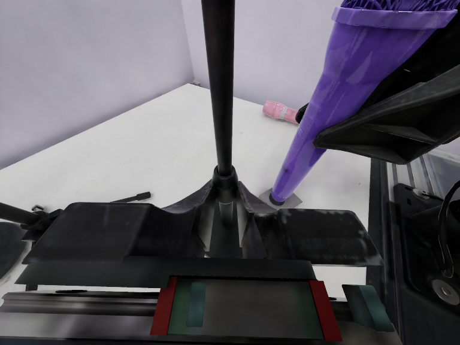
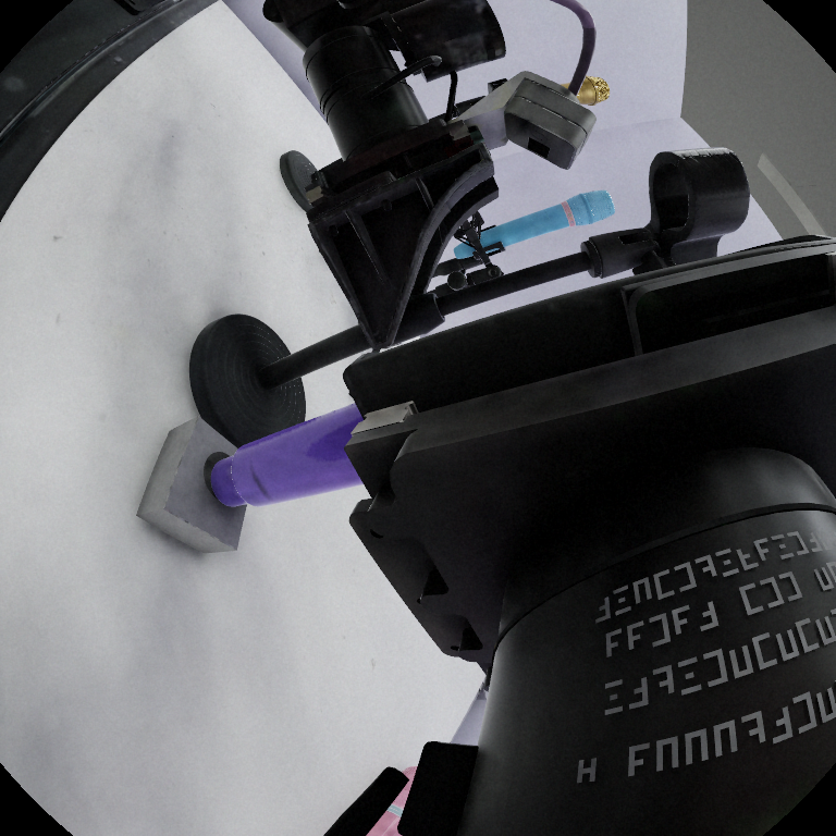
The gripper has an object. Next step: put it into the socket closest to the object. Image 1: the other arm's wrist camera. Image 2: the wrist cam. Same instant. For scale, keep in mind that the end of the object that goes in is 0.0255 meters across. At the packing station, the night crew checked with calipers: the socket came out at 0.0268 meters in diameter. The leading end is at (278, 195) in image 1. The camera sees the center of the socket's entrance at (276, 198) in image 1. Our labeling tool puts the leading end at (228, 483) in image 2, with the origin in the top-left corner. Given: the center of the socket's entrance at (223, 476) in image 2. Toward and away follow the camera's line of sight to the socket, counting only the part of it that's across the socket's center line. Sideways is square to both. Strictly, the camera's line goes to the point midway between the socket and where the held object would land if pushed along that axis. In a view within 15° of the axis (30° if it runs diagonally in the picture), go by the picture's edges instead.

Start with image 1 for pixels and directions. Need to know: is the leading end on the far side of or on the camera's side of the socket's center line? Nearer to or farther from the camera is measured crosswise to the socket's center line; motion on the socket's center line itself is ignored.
Far side
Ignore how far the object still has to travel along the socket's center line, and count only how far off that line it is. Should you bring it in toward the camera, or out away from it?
In toward the camera
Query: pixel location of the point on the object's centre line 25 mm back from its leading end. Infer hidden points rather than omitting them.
(283, 187)
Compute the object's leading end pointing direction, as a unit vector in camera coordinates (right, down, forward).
[0.00, 0.61, 0.80]
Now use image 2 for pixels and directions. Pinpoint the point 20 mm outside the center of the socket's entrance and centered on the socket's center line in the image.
(247, 468)
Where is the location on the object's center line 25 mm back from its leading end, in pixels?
(260, 473)
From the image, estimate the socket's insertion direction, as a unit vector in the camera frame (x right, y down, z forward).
[-0.91, 0.28, 0.30]
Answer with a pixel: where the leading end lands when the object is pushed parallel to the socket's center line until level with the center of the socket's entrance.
(223, 484)
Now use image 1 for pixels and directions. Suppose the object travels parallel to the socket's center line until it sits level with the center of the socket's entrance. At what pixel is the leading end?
(278, 196)
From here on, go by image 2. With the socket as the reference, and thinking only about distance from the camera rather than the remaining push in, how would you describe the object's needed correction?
Further from the camera
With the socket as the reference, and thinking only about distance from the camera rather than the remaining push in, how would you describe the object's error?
Closer to the camera than the target
